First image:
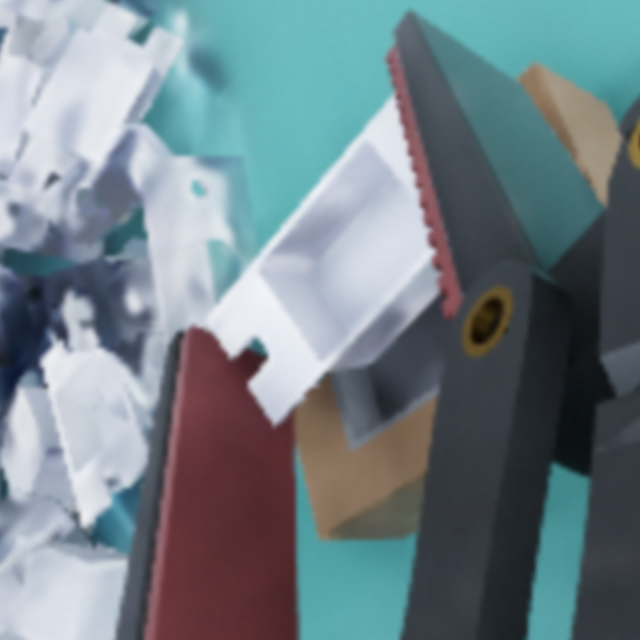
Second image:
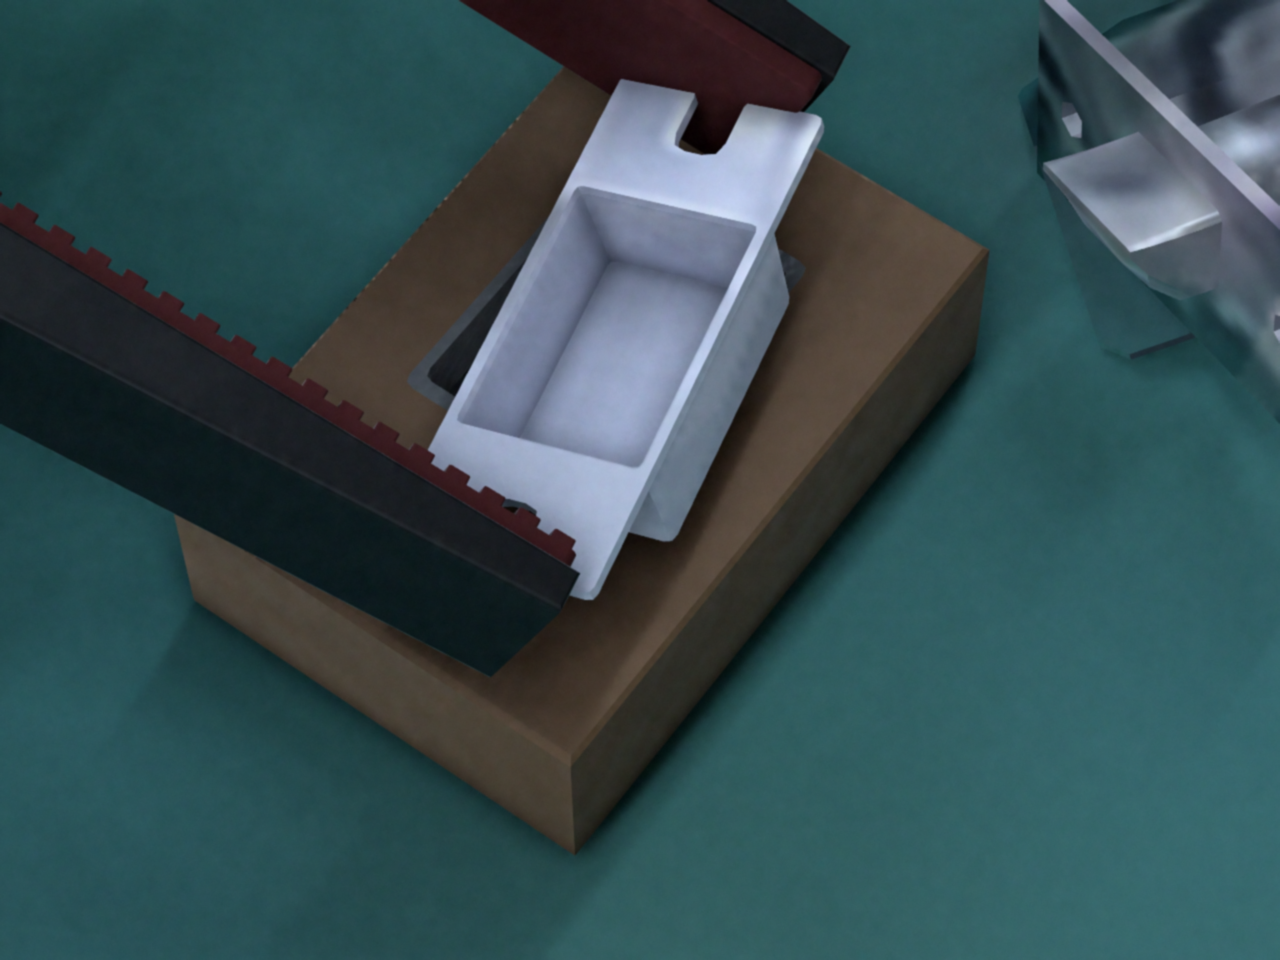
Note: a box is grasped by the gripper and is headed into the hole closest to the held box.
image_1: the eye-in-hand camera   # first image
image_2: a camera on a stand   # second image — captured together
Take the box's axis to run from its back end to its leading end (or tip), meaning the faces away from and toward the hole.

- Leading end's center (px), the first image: (392, 257)
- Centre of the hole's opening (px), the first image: (399, 336)
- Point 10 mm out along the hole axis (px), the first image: (359, 328)
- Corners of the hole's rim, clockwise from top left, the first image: (323, 325), (446, 227), (490, 350), (355, 441)
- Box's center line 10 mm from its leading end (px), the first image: (359, 254)
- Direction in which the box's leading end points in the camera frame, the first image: [0.51, 0.04, 0.86]
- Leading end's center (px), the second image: (640, 397)
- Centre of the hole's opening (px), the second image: (607, 324)
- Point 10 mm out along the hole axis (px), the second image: (606, 275)
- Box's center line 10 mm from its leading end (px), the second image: (617, 346)
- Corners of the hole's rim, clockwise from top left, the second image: (609, 164), (790, 272), (606, 492), (423, 376)
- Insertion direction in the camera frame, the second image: [0.01, 0.49, 0.87]
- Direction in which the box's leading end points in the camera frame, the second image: [0.24, 0.52, 0.82]
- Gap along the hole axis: 5.8 mm
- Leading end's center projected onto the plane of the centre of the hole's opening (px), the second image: (641, 424)
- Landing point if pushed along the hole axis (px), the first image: (414, 264)

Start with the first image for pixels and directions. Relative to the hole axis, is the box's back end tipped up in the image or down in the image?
Down

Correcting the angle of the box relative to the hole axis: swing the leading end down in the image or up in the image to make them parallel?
Down

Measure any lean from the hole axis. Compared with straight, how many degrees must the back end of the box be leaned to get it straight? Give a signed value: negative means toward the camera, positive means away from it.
+12.8°

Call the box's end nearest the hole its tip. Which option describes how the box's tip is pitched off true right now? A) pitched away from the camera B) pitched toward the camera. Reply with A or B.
A

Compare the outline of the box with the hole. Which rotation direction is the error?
Counterclockwise

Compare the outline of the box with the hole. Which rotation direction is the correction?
Clockwise
